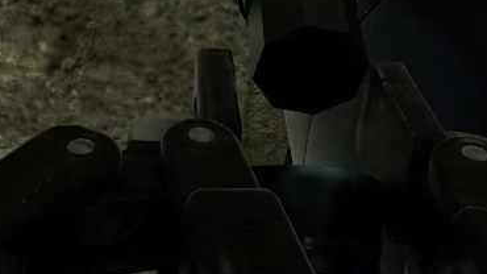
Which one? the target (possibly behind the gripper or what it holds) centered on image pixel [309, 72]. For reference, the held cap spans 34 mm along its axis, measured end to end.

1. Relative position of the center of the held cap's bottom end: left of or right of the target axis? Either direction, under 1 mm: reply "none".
left
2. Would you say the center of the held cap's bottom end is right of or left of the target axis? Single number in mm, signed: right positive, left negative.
-5.3
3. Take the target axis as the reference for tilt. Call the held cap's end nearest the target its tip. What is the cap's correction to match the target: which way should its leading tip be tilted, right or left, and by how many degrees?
Left, 9 degrees
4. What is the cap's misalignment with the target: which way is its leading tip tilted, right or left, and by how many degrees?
Right, 9 degrees
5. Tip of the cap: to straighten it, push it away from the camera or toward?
Away
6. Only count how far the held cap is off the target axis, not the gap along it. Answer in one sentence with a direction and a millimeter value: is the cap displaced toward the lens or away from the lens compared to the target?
It is displaced 1.8 mm away from the lens.
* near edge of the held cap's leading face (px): (287, 164)
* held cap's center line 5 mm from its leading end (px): (299, 207)
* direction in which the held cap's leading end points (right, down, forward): [0.08, -0.95, 0.30]
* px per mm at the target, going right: 4.6
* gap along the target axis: 30.9 mm
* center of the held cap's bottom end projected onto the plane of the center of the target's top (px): (287, 81)
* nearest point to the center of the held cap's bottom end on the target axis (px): (325, 172)
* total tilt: 33°
